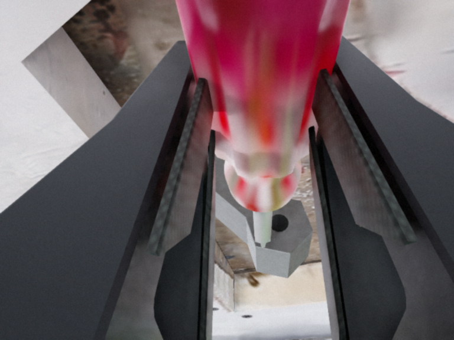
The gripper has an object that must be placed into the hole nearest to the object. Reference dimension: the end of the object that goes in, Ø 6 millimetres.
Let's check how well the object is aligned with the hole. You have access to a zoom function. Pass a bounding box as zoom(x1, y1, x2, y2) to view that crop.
zoom(200, 190, 310, 300)
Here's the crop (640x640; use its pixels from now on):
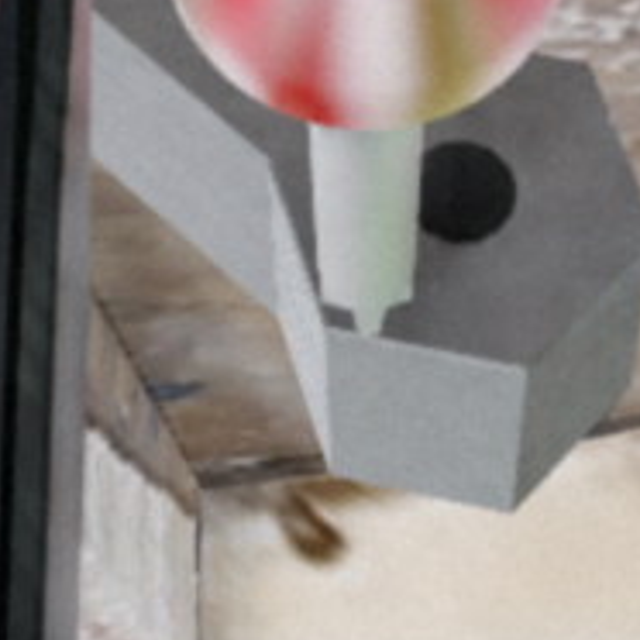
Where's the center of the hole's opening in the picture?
(460, 191)
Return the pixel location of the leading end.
(366, 303)
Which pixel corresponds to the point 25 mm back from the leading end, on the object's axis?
(366, 210)
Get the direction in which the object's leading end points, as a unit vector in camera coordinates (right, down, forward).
[0.06, 0.34, 0.94]
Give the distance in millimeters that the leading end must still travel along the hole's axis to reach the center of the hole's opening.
1.5 mm
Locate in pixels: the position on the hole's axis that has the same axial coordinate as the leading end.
(460, 182)
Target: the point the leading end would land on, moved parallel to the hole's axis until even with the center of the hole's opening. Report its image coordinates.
(366, 312)
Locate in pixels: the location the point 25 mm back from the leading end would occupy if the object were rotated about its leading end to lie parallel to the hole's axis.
(364, 135)
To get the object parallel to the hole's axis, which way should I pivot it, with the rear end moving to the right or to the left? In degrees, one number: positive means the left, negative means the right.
1
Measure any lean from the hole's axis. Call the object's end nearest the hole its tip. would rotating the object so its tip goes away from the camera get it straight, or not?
no
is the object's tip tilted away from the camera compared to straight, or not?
yes
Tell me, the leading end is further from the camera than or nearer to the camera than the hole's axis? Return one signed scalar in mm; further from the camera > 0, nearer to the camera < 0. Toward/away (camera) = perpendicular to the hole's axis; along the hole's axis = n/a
-8.9
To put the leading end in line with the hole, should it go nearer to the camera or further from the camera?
Further
